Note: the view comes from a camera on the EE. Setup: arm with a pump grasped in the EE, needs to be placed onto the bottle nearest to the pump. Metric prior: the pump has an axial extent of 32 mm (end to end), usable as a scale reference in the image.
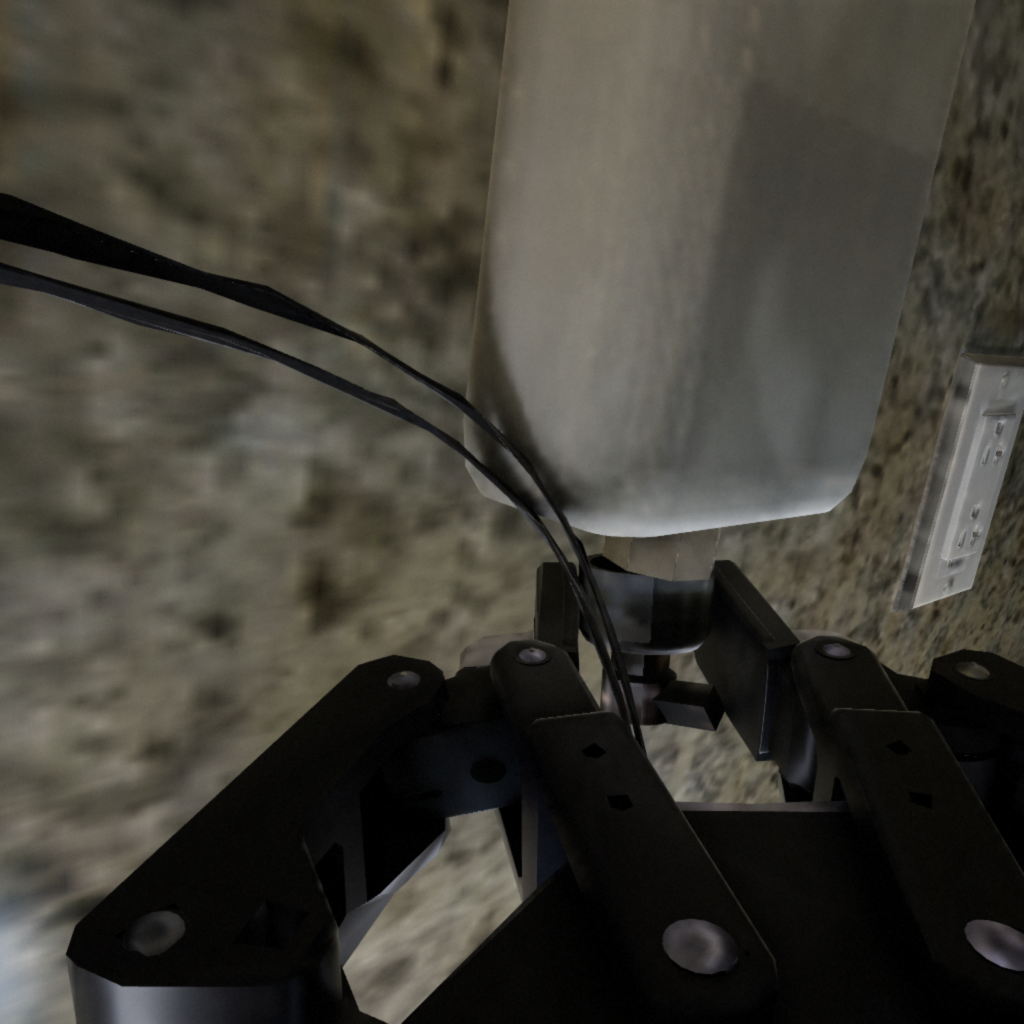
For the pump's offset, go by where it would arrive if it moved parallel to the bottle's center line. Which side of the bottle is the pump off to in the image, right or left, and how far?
Left, 2 mm
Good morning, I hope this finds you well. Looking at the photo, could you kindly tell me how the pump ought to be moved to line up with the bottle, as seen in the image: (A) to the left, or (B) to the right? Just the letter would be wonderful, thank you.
B
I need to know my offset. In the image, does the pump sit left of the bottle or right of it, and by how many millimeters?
Left of it, 2 mm
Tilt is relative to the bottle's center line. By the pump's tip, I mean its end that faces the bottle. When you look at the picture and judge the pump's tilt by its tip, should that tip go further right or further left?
The tip should go further right.
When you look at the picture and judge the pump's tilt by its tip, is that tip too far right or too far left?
The tip is too far left.
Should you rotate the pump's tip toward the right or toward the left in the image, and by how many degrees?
Toward the right, 6°
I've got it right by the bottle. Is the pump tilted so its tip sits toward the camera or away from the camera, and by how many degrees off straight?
Tip away from the camera, 5°
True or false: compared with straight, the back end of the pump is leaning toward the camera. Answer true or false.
true
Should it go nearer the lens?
Yes
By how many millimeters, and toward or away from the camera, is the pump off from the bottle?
12 mm away from the camera.
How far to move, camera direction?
12 mm toward the camera.
